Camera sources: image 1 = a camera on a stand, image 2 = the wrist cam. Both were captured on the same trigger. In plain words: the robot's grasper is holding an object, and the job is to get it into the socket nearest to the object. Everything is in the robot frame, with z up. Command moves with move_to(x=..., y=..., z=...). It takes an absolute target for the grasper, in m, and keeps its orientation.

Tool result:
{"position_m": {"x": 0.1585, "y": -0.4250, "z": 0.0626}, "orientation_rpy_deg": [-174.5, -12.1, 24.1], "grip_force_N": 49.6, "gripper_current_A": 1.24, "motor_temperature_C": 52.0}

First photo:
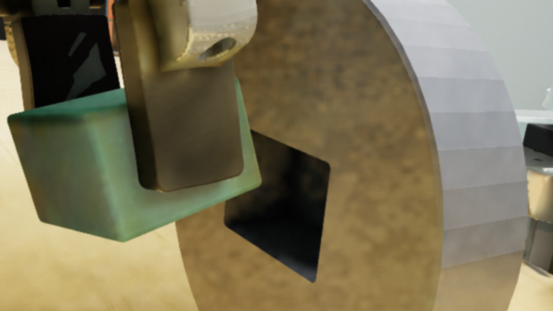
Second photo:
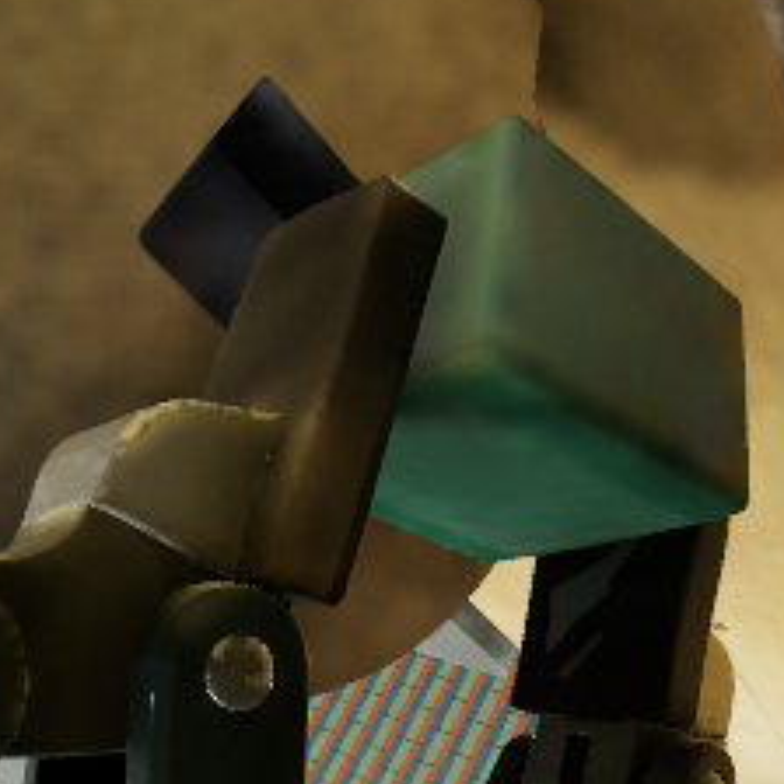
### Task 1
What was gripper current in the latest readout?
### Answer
1.24 A

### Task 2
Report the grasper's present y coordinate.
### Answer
-0.4250
